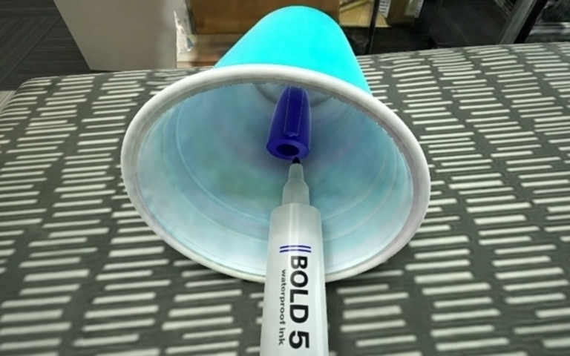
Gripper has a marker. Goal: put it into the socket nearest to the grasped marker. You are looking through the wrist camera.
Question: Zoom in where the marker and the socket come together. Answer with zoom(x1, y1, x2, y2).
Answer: zoom(240, 110, 340, 210)
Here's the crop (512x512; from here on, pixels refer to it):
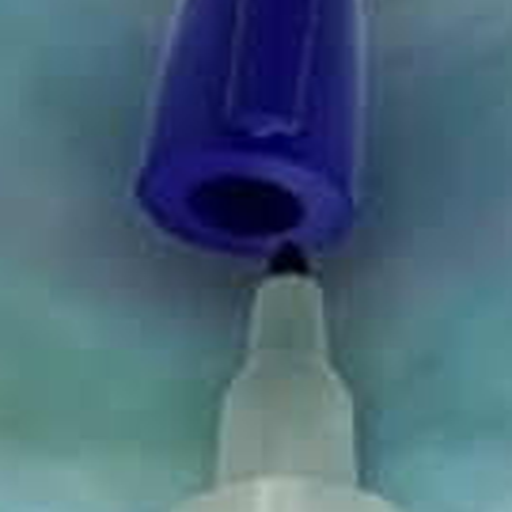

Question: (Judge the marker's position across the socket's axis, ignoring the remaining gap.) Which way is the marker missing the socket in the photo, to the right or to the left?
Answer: It's missing it to the right.

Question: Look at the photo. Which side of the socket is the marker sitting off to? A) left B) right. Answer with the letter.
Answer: B

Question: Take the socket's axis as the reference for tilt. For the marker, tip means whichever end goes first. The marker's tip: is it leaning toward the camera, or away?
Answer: away

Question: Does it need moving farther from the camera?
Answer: Yes.

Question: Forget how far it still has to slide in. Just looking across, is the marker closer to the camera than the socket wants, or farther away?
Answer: closer
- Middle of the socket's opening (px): (245, 205)
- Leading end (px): (288, 241)
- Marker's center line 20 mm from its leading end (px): (287, 382)
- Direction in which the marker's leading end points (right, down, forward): [0.03, -0.67, 0.74]
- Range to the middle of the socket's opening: 17.1 cm
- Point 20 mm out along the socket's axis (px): (225, 360)
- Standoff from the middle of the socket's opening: 7.4 mm
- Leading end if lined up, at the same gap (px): (238, 259)
